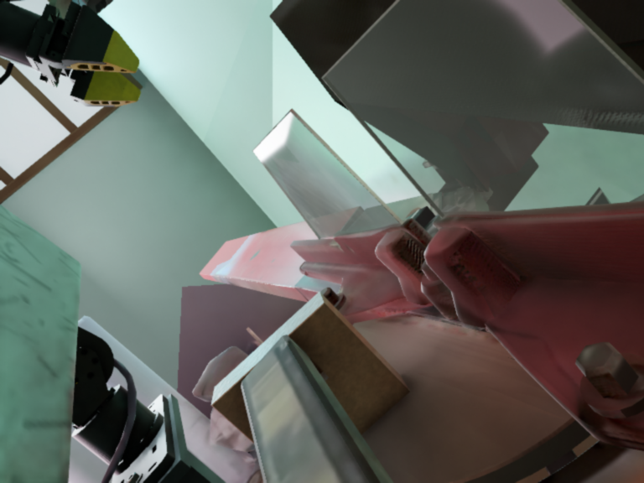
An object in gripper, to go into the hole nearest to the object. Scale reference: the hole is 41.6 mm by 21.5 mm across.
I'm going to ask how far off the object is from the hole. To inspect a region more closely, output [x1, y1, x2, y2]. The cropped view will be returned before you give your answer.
[60, 143, 400, 483]
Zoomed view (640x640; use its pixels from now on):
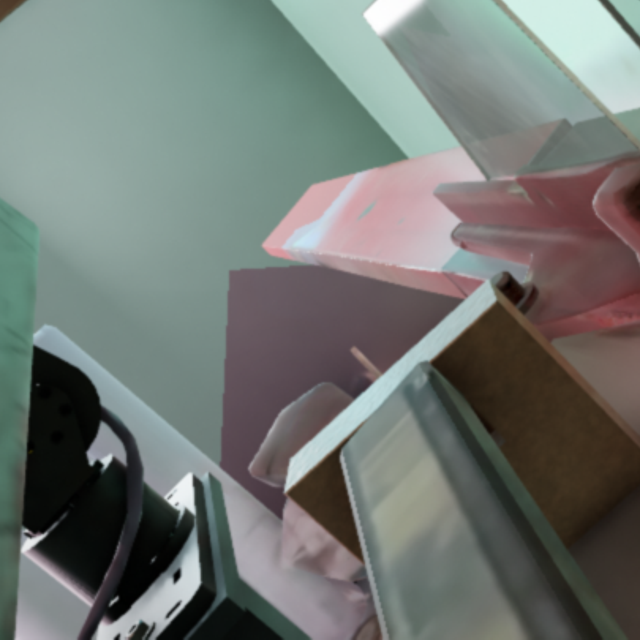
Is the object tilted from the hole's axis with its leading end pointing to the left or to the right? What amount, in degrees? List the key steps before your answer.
Leading end at (400, 423)
50 mm back along its center line: (448, 496)
If it were straight, that would be at (405, 522)
The difference has a component of 45.9 px to the right
At about 4.44 px/mm, that's 45.9 / 4.44 = 10.3 mm
Its back end leans asin(10.3 / 50) = 12° that way, so its leading end points to the left
Answer: 12 deg left
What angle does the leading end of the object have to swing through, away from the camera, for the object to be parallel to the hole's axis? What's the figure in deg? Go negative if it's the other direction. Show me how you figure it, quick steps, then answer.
Leading end at (400, 423)
50 mm back along its center line: (448, 496)
If it were straight, that would be at (405, 522)
The difference has a component of 17.9 px nearer to the camera
At about 4.01 px/mm, that's 17.9 / 4.01 = 4.5 mm
Its back end leans asin(4.5 / 50) = 5° that way, so its leading end points further from the camera
Answer: -5
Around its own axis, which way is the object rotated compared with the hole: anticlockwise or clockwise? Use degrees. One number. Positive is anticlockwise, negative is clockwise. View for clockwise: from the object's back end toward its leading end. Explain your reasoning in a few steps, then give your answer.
Across its leading end, its midline runs from (355, 473) to (443, 374)
Matched to the hole, that would run from (354, 472) to (444, 376)
So it's rolled about 2° anticlockwise
Answer: 2
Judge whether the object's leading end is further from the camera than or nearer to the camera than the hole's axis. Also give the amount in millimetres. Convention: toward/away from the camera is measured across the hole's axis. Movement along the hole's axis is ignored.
15.6 mm nearer
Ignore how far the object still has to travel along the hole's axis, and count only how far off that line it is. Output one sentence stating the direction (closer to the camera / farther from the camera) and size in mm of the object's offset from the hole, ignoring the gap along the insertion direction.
The object is 15.6 mm closer to the camera.
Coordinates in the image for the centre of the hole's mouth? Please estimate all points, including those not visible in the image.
(429, 463)
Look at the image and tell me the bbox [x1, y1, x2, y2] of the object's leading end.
[334, 357, 462, 491]
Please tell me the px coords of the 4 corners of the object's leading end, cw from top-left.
(422, 357), (462, 392), (376, 491), (334, 456)
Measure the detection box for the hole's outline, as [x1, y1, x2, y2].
[351, 391, 507, 534]
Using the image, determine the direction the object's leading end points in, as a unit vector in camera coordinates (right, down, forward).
[-0.32, -0.08, 0.94]
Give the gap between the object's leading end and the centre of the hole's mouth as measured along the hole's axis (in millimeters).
4.5
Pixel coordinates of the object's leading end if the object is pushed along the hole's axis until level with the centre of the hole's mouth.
(399, 416)
